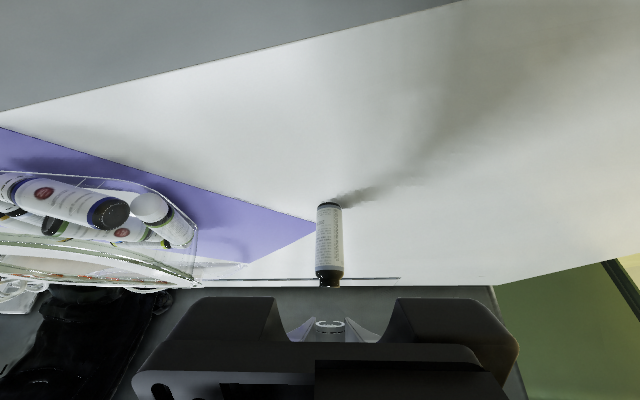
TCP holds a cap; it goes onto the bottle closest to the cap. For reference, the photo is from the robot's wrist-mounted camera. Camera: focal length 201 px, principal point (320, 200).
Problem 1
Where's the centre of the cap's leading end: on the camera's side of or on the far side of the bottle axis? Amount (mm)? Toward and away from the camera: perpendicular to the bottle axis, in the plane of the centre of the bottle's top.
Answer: Can't tell exactly from this view: somewhere between 22 mm to the camera's side and 5 mm to the far side. I'd look again from closer, or from another side.
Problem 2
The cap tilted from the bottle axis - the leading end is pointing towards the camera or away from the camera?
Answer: Towards
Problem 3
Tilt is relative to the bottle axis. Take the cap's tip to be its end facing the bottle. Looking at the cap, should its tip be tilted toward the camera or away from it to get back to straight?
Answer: away
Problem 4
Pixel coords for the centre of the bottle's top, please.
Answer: (329, 286)
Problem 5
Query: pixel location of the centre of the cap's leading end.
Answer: (330, 323)
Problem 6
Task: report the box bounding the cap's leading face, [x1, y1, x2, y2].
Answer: [315, 320, 345, 327]
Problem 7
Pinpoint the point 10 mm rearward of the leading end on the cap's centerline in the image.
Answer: (330, 340)
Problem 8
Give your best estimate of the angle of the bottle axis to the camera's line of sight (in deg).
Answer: 84 degrees
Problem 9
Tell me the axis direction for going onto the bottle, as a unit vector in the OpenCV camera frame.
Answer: [0.02, -0.87, 0.49]
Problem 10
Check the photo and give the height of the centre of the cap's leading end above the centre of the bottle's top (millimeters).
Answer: 24 mm
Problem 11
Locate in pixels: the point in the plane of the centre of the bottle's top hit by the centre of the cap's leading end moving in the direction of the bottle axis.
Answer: (330, 286)
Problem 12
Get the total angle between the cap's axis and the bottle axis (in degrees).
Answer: 9 degrees
